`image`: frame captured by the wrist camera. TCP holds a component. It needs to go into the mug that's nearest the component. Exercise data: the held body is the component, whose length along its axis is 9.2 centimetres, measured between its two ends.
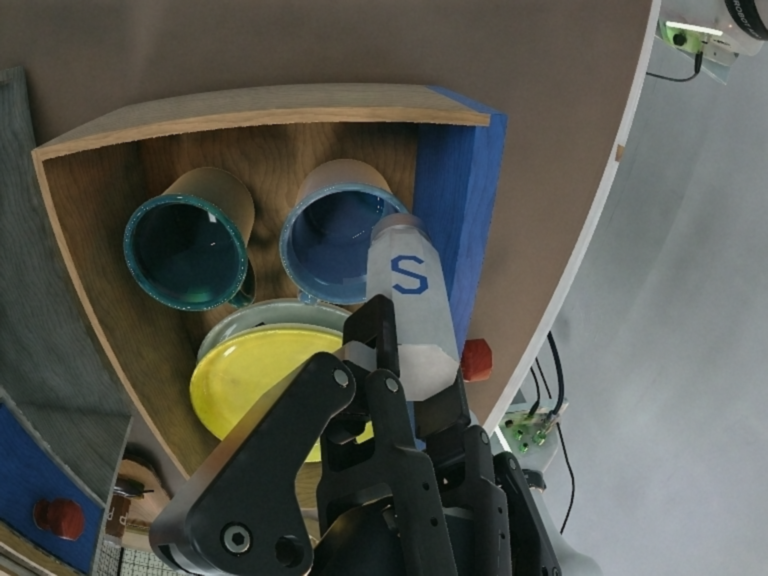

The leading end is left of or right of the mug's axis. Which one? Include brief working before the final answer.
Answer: Leading end at [400, 236], mug at [349, 250]
Gap along the axis ≈ 2.8 mm
Pushed straight in, it lands at [399, 234]
Its miss has a component of 52.5 px right
Scale that way ≈ 1.83 px/mm
Offset = 52.5 / 1.83 = 28.7 mm
=> Right
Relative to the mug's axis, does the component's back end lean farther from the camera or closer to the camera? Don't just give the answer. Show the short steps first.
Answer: Leading end at [400, 236]
50 mm back along its center line: [405, 298]
If it were straight, that would be at [420, 290]
The difference has a component of 4.6 px farther from the camera
At about 1.8 px/mm, that's 4.6 / 1.8 = 2.6 mm
Its back end leans asin(2.6 / 50) = 3° that way, so its leading end points closer to the camera
=> Farther
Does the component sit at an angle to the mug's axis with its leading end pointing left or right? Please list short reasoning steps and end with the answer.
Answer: Leading end at [400, 236]
50 mm back along its center line: [405, 298]
If it were straight, that would be at [420, 290]
The difference has a component of 16.3 px left
At about 2.29 px/mm, that's 16.3 / 2.29 = 7.1 mm
Its back end leans asin(7.1 / 50) = 8° that way, so its leading end points right
=> Right
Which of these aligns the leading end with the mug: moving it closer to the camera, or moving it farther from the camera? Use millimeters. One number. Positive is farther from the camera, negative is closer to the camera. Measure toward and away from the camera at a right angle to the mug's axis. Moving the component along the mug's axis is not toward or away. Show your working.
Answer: Leading end at [400, 236], mug at [349, 250]
Gap along the axis ≈ 2.8 mm
Pushed straight in, it lands at [399, 234]
Its miss has a component of 3.2 px closer to the camera
Scale that way ≈ 1.59 px/mm
Offset = 3.2 / 1.59 = 2.0 mm
=> +2.0
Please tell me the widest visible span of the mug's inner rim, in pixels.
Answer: 126 px
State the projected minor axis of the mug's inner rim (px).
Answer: 109 px
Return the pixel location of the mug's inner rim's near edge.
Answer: [333, 192]
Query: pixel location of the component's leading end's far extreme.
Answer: [405, 259]
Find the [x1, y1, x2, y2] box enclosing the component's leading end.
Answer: [371, 211, 428, 260]
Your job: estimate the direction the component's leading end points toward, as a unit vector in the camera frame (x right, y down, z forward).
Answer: [-0.01, -0.64, 0.76]
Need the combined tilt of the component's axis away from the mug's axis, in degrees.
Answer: 9 deg
